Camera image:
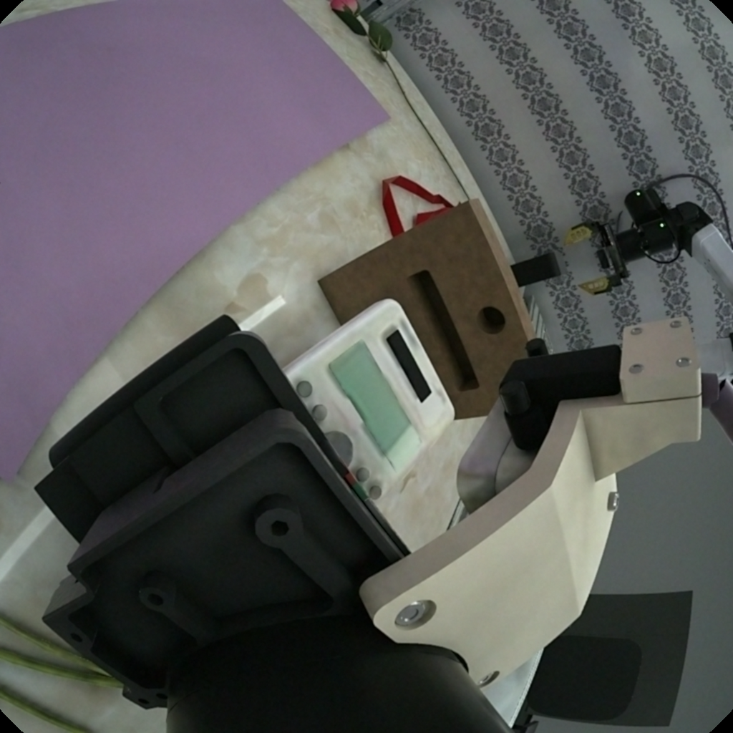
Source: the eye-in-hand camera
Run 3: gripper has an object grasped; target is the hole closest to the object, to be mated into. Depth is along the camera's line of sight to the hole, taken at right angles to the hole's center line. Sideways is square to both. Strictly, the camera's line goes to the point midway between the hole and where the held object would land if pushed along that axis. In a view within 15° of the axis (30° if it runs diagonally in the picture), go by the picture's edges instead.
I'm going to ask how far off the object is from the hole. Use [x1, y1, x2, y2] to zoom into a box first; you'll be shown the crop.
[230, 190, 540, 500]
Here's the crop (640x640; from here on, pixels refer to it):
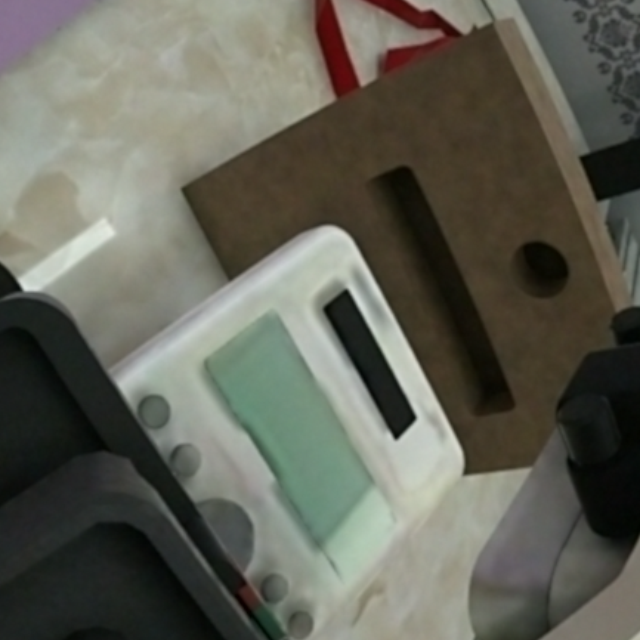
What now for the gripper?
Swing the object's tail end 3° right and 14° to the near side, pivoting on its leading end. Move the object 2.1 mm to the far side. Then slide it straight in.
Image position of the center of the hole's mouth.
(444, 297)
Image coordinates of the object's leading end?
(398, 350)
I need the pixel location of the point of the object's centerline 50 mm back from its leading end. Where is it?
(269, 470)
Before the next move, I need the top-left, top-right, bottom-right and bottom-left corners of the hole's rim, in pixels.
(361, 182), (409, 161), (519, 409), (471, 418)
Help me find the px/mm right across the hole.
3.3
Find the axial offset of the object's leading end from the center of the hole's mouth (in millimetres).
37.2 mm
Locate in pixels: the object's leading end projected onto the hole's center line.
(393, 354)
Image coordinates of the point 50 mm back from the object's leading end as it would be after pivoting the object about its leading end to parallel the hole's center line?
(299, 458)
